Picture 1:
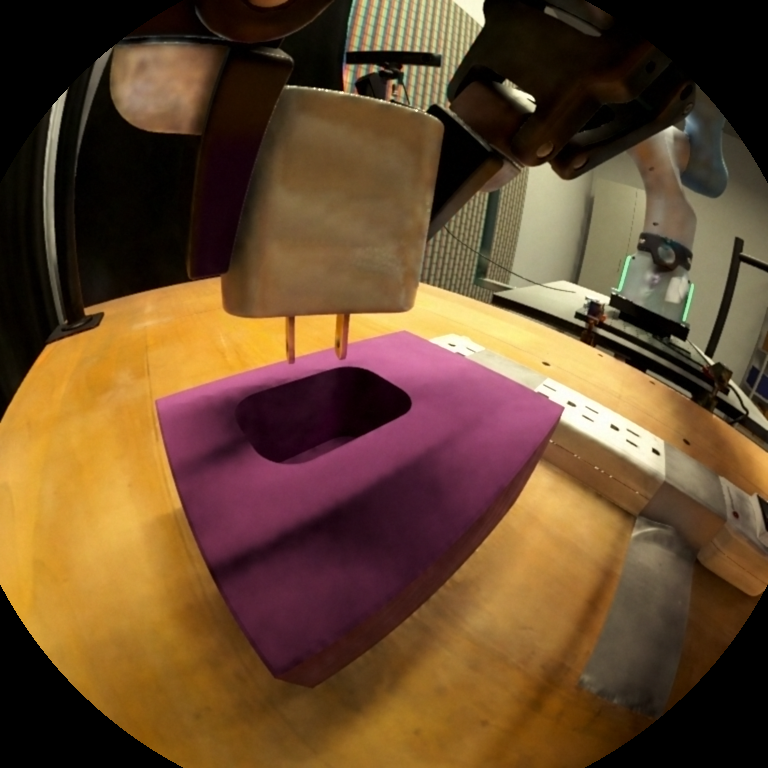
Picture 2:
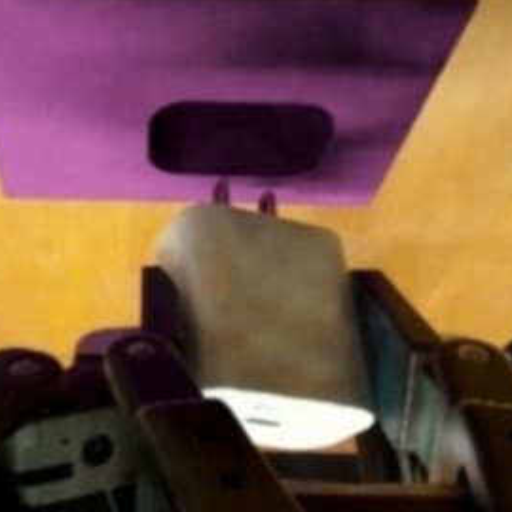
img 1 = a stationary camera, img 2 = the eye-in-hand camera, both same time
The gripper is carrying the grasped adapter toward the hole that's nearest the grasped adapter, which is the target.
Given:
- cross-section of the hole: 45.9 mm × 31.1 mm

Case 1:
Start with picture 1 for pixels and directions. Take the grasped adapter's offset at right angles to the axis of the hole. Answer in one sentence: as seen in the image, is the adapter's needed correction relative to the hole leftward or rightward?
Its needed correction is rightward.
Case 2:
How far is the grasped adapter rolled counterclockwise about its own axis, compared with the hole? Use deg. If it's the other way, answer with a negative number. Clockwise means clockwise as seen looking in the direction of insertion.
-20
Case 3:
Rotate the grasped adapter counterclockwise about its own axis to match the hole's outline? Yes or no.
yes
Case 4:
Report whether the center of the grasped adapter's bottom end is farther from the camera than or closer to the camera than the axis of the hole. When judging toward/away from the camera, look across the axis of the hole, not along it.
farther
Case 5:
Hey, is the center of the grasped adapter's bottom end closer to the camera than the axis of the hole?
no
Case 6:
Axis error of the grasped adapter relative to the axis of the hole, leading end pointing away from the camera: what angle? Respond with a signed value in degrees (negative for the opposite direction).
2
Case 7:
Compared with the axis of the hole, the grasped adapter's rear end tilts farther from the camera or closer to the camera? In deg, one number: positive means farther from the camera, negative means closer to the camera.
-2
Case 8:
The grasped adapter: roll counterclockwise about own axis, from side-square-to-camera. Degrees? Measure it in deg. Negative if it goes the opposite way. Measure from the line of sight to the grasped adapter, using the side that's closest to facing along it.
12
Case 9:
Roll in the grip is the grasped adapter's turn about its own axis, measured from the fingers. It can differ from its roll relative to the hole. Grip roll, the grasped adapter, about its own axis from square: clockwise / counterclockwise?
clockwise
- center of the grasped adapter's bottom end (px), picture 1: (315,359)
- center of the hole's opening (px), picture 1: (325,404)
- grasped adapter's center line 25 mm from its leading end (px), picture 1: (320,257)
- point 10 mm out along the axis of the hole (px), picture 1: (325,370)
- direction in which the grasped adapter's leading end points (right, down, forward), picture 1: [-0.13, 0.85, 0.52]
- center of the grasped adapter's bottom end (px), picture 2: (242,188)
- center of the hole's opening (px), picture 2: (237,141)
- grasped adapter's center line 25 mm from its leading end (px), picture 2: (250,278)
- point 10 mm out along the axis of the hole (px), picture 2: (240,174)
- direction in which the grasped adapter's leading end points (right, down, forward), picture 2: [0.02, -0.81, 0.59]
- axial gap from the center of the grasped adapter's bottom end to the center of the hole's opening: 12.2 mm
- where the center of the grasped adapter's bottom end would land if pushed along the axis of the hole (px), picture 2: (239,149)
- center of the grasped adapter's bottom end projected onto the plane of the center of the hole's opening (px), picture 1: (316,399)
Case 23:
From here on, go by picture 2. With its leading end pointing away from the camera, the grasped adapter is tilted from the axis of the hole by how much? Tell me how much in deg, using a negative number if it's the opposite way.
2
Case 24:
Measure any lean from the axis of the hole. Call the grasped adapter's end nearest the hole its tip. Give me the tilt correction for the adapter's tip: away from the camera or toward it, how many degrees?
Toward the camera, 2°
